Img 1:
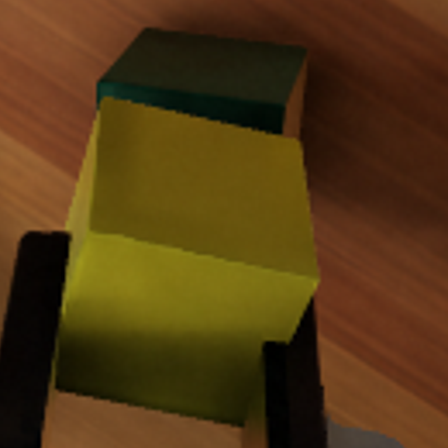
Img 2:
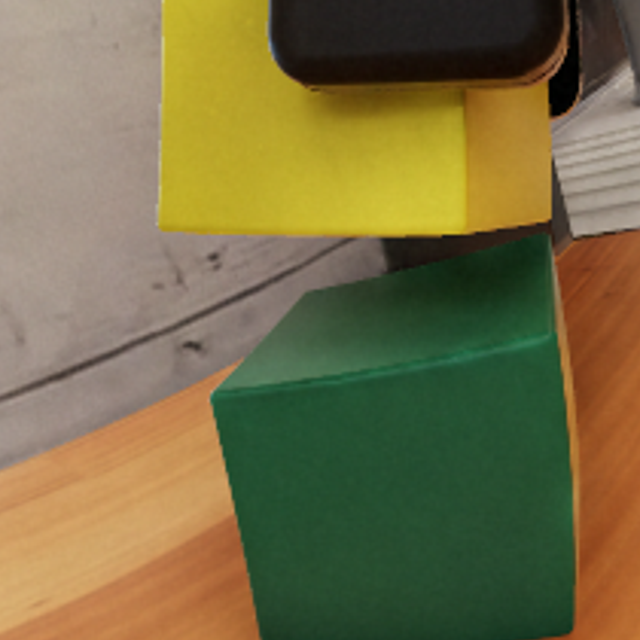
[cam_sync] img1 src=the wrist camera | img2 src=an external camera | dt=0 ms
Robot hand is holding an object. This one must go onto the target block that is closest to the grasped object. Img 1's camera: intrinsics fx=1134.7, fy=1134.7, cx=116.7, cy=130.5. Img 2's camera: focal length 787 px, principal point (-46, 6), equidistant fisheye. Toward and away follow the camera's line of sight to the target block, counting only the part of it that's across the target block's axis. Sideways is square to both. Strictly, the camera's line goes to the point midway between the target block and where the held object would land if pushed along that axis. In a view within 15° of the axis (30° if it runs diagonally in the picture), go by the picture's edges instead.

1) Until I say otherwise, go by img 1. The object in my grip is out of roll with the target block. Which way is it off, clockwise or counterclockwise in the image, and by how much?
Clockwise, by 13.4°.
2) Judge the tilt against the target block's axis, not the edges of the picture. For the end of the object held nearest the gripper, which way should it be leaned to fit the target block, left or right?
left
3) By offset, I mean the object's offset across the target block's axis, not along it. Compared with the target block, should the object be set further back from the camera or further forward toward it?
Further back
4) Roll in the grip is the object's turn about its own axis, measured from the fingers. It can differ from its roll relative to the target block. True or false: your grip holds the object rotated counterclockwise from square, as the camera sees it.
False
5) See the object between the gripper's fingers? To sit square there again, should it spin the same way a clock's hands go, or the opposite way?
It should spin the opposite way to a clock's hands, by 8.7°.
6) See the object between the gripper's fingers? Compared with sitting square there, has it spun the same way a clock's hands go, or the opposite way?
It has spun the same way as a clock's hands, by 8.7°.
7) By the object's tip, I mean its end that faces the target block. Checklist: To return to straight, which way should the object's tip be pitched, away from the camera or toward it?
The tip should be pitched 7.2° away from the camera.
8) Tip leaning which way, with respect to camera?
Toward the camera.
